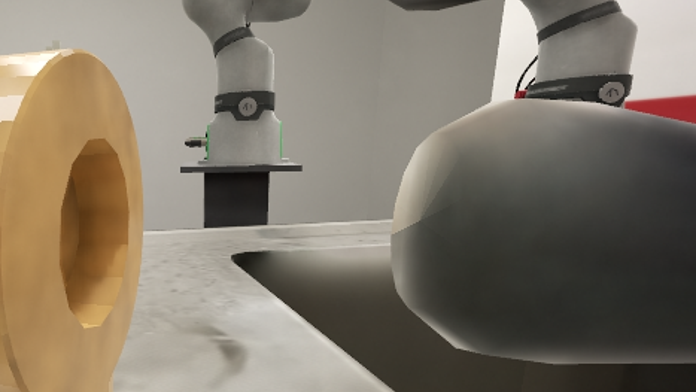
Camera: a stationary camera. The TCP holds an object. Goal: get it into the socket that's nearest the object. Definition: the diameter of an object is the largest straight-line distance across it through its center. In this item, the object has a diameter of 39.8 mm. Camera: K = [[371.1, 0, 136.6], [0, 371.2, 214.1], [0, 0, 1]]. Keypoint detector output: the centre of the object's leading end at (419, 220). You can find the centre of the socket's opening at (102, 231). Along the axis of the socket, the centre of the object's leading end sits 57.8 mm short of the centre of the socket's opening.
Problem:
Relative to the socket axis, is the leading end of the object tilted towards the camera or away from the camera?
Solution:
away

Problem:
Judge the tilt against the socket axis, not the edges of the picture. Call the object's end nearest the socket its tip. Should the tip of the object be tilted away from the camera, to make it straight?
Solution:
No

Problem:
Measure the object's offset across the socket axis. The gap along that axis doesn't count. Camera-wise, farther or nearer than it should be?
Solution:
Nearer

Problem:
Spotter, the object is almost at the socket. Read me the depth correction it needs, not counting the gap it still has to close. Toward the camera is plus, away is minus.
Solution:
-4 mm

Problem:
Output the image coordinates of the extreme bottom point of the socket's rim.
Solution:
(99, 326)

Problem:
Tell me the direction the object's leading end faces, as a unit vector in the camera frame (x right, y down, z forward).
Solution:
[-0.93, -0.12, 0.34]

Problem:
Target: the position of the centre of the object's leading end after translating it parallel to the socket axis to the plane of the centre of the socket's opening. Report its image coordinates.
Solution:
(96, 212)

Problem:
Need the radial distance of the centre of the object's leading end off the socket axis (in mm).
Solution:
6
